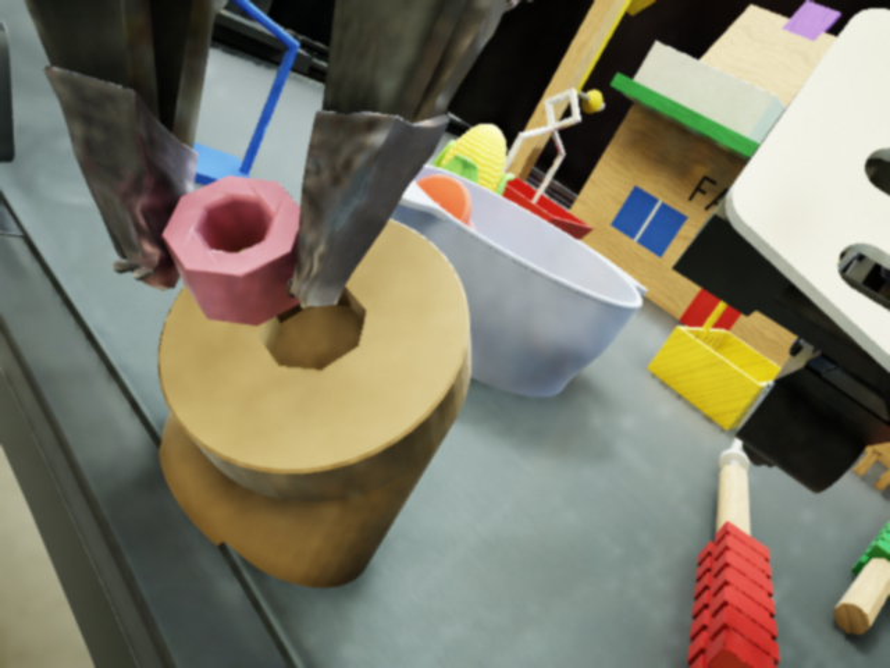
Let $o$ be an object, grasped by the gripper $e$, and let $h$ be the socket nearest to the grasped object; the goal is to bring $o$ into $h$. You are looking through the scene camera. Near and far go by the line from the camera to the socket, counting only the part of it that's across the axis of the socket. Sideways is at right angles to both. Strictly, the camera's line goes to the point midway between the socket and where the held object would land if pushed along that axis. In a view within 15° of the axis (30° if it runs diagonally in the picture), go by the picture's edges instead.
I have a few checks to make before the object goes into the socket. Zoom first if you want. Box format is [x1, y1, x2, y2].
[90, 130, 460, 500]
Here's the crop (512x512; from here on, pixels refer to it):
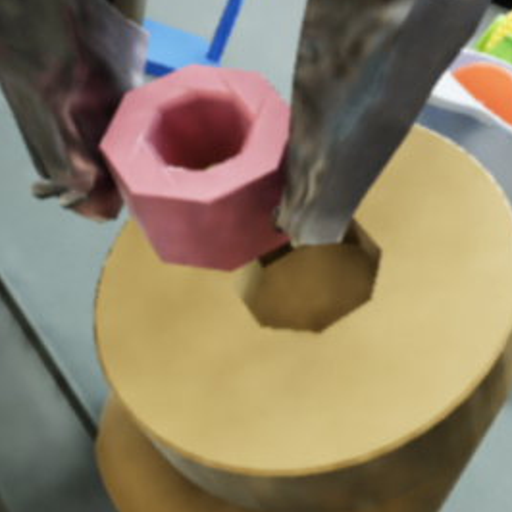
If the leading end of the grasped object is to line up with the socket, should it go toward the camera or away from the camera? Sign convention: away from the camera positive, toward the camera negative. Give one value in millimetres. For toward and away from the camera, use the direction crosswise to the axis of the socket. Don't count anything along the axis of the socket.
3.8
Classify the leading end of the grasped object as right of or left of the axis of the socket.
left
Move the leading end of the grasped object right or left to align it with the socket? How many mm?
right, 6.6 mm
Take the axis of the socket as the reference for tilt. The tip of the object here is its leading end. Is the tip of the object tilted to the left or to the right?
The tip is tilted to the left.
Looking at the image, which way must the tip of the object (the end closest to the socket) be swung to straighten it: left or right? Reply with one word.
right
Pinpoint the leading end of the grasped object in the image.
[223, 202]
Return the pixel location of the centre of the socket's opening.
[308, 269]
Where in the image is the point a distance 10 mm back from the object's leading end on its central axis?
[204, 147]
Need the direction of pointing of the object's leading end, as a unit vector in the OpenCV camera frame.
[-0.03, 0.55, 0.83]
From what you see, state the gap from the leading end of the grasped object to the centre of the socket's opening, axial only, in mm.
24.5 mm
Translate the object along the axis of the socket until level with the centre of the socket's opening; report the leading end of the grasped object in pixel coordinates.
[274, 306]
